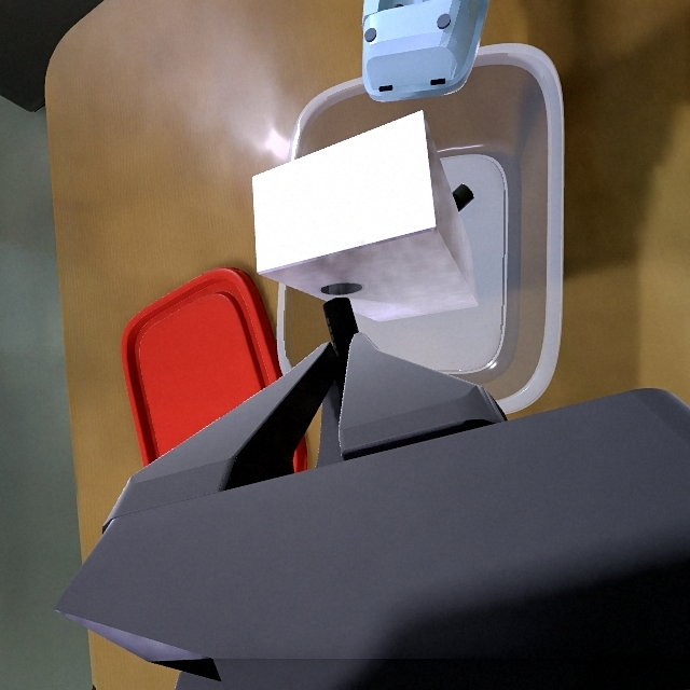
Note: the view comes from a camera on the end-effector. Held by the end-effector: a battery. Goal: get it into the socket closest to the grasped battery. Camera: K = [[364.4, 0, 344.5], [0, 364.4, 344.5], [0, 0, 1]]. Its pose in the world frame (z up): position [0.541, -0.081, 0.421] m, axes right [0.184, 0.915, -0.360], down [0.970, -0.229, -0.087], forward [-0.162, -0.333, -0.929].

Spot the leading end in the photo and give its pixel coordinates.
(334, 299)
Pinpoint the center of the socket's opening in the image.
(341, 289)
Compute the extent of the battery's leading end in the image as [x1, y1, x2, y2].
[321, 293, 348, 304]
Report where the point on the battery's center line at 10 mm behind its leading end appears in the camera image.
(342, 325)
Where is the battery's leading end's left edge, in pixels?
(321, 302)
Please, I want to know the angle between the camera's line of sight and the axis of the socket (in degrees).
74°
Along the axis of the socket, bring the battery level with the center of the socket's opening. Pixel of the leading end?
(334, 290)
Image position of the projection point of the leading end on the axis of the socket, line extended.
(341, 298)
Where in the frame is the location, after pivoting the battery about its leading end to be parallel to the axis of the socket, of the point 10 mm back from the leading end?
(336, 326)
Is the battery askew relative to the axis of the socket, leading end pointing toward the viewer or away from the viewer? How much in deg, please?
Away, 5°
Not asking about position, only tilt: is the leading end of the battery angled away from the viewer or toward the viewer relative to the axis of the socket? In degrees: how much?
Away, 5°
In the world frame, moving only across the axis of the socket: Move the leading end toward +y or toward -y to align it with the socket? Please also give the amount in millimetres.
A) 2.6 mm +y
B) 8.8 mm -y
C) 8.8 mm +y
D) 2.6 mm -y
A
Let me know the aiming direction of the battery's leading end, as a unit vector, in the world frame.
[-1.00, -0.10, -0.02]
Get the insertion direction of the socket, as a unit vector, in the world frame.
[-0.99, 0.11, 0.00]
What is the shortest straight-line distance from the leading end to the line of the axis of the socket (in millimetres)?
2.7 mm
